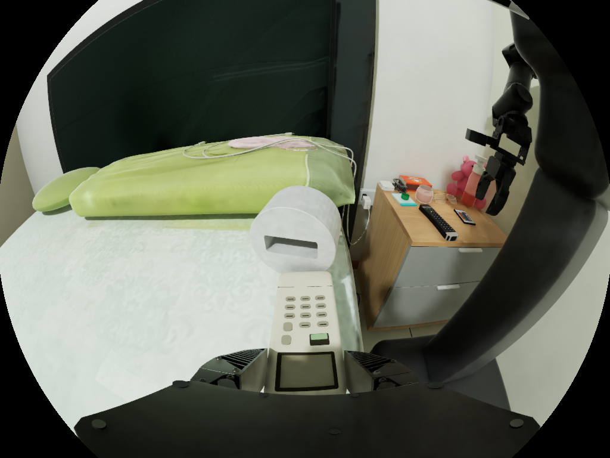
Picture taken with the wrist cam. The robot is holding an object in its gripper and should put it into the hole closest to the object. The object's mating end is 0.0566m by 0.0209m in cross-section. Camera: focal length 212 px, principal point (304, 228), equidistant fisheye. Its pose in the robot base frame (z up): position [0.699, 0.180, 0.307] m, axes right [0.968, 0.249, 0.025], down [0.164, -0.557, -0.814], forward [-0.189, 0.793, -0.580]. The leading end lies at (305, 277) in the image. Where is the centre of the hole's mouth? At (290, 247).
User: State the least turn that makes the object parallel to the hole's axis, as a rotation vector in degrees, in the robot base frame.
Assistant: [9, 0, -14]

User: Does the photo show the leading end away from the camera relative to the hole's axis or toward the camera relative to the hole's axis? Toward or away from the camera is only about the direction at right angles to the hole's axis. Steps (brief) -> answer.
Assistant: Leading end at (305, 277), hole at (290, 247)
Gap along the axis ≈ 7.4 mm
Pushed straight in, it lands at (306, 272)
Its miss has a component of 17.6 px away from the camera
Scale that way ≈ 0.63 px/mm
Offset = 17.6 / 0.63 = 27.9 mm
Final answer: Away

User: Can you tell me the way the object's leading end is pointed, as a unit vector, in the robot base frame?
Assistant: [-0.25, 0.96, -0.15]

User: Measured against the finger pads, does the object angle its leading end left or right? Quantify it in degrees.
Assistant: Left, 1°

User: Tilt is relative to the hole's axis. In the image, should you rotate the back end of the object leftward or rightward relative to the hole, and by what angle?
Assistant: Leftward, 11°

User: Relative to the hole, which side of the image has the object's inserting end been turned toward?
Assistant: Left

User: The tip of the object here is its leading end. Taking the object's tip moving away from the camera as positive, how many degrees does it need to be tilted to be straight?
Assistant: -12°

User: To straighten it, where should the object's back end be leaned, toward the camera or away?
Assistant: It should be leaned away from the camera.

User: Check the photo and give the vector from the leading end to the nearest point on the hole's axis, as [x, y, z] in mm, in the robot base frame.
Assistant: [-19.1, 0.0, 34.0]

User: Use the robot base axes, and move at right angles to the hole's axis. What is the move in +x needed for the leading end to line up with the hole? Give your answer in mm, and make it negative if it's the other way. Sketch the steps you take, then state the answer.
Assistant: Move right ≈ -27.4 mm, along [0.96, 0.00, -0.26]
Move away from the camera ≈ -27.8 mm, along [-0.26, 0.00, -0.96]
x: -27.4 × 0.96 + -27.8 × -0.26 = -19.1 mm
Final answer: -19.1

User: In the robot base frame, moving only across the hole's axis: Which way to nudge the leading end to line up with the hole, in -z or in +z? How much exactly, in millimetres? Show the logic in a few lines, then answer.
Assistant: Move right ≈ -27.4 mm, along [0.96, 0.00, -0.26]
Move away from the camera ≈ -27.8 mm, along [-0.26, 0.00, -0.96]
z: -27.4 × -0.26 + -27.8 × -0.96 = 33.8 mm
Final answer: +z, 33.8 mm

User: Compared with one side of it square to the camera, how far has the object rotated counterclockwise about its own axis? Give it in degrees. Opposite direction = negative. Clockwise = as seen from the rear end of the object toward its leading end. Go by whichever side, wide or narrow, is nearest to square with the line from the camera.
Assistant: 2

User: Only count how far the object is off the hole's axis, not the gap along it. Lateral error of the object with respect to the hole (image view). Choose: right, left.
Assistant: Right

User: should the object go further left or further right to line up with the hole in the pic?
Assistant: further left
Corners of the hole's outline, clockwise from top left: (263, 235), (317, 242), (317, 259), (266, 251)
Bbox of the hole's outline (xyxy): [263, 235, 317, 259]
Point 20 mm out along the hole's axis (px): (284, 259)
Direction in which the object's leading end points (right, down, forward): [0.00, -0.45, 0.89]
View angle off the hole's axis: 44°
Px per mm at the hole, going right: 0.9
